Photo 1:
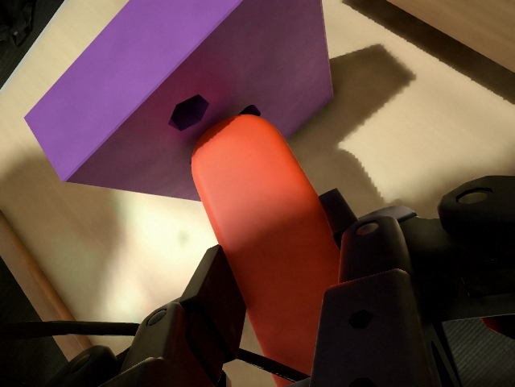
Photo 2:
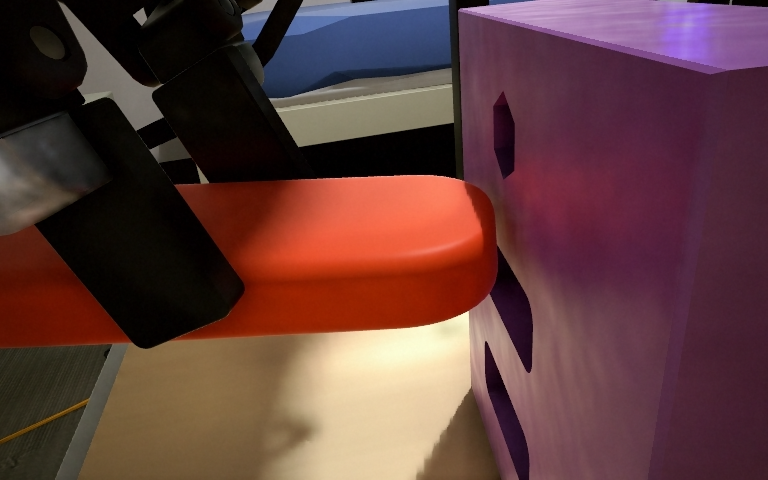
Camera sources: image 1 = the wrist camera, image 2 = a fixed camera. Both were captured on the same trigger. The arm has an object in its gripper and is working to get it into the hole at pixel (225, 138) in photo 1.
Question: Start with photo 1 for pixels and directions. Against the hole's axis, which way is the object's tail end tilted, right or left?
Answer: Left
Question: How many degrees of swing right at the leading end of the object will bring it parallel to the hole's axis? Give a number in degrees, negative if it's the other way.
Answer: -12
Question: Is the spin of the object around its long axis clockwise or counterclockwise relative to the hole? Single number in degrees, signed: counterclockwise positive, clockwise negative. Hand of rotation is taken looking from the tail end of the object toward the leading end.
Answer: -4
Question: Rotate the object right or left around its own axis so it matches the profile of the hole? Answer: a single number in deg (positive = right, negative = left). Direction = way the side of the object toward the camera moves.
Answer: -4
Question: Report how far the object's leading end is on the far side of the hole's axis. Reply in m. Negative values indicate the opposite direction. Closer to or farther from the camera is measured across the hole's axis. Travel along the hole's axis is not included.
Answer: -0.0142
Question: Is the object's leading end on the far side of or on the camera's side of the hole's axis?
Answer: Camera's side
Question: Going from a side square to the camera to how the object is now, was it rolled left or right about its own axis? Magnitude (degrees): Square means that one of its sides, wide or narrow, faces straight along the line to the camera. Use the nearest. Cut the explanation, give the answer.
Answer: Left, 8°
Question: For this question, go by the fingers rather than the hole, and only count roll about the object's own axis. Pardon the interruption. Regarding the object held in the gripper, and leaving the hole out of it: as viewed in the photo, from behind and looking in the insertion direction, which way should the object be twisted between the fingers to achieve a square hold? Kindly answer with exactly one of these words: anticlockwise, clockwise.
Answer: anticlockwise
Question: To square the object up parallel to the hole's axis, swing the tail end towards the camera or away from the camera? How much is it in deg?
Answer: Towards, 3°
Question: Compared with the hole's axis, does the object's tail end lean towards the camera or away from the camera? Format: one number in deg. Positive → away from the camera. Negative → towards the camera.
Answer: 3
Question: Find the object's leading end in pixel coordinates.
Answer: (222,127)
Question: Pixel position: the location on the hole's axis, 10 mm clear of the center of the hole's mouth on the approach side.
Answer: (239,154)
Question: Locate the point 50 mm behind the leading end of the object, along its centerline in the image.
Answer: (279,241)
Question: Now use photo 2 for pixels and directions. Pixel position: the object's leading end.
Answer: (496,239)
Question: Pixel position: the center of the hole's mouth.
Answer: (503,290)
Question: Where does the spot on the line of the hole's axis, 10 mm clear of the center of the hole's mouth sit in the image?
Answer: (455,296)
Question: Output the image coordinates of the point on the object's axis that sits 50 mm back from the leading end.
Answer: (250,251)
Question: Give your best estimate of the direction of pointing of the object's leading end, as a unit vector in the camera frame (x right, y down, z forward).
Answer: [0.98, -0.05, -0.19]
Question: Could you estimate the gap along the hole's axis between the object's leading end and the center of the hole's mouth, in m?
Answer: 0.0023 m
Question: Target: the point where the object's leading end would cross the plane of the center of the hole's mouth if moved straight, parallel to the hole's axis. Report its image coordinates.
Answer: (508,238)
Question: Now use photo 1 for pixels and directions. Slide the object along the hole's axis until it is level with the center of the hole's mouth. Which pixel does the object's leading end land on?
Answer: (219,123)
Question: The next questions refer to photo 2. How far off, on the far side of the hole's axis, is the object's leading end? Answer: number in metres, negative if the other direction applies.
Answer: -0.0101
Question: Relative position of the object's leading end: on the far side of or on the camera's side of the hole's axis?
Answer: Camera's side
